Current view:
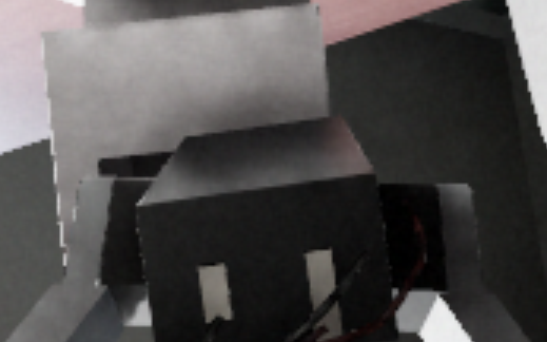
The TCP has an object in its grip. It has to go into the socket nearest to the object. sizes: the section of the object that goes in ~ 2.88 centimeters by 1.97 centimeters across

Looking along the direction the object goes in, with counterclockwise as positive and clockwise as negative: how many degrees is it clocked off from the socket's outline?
2°

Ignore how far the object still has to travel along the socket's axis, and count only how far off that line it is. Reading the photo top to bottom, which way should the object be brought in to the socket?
Toward the bottom

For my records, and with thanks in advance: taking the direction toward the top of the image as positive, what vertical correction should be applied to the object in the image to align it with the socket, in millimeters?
-7.7 mm

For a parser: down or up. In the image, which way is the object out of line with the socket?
up

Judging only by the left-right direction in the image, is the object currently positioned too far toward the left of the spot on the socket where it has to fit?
No

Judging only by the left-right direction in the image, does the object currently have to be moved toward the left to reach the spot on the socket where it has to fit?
Yes

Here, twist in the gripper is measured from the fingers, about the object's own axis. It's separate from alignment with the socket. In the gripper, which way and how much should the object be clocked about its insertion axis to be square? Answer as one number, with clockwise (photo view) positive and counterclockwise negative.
9°
